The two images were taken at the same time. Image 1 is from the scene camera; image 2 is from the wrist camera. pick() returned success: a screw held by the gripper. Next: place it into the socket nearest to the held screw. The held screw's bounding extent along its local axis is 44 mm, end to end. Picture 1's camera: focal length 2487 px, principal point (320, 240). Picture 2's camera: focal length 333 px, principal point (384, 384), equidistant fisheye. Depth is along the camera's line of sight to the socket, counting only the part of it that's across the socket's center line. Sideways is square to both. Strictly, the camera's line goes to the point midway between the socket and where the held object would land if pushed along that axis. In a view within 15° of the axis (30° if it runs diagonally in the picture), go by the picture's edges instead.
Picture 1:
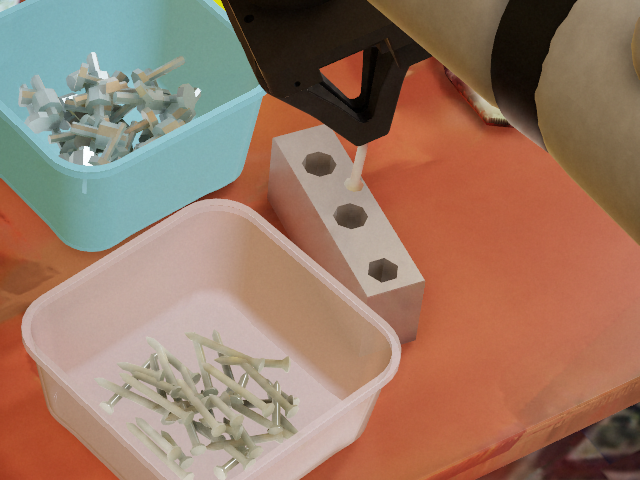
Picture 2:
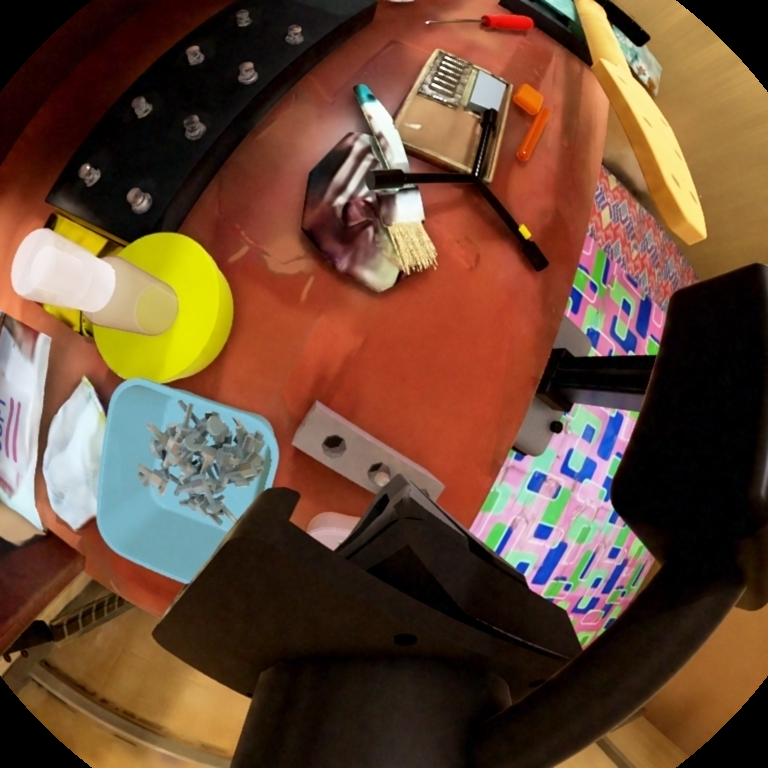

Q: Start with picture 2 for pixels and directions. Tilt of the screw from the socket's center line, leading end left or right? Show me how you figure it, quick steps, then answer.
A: Leading end at (381, 478)
10 mm back along its center line: (385, 482)
If it were straight, that would be at (385, 484)
The difference has a component of 1.7 px right
At about 1.95 px/mm, that's 1.7 / 1.95 = 0.9 mm
Its rear end leans asin(0.9 / 10) = 5° that way, so its leading end points left
So: Left
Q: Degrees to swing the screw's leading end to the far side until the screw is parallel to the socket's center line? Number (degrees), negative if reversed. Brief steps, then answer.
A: If it were straight, the screw would be seen about 22° from end-on
It's seen about 17° from end-on
Its rear end leans 22 - 17 = 5° to the near side, so its leading end points to the far side
So: -5
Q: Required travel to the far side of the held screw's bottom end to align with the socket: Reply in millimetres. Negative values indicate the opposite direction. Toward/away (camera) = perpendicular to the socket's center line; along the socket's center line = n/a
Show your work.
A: Picture 2: leading end at (381, 478), socket at (379, 473)
Picture 1: leading end at (353, 186), socket at (350, 216)
Let g be the gap along the axis, d the offset away from picture 2's camera, and s the offset to the right in picture 2
s ≈ -0.3 mm
In picture 2 it looks 2.8 mm out along the axis: 0.36 g + 0.93 d = 2.8
In picture 1 it looks 11.8 mm out along the axis: 0.68 g - 0.73 d + 0.04 s = 11.8
Solving: g = 14.6 mm, d = -2.6 mm
So: 2.6
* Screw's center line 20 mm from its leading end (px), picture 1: (362, 149)
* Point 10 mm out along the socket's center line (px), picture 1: (352, 199)
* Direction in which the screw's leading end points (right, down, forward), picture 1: [-0.17, 0.73, 0.66]
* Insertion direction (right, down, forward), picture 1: [-0.08, 0.67, 0.74]
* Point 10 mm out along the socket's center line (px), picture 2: (382, 479)
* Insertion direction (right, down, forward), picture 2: [-0.20, -0.05, 0.98]
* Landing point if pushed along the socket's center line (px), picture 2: (376, 470)
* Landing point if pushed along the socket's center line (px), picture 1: (350, 211)
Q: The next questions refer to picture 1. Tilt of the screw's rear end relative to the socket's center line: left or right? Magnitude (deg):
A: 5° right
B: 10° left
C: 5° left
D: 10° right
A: A
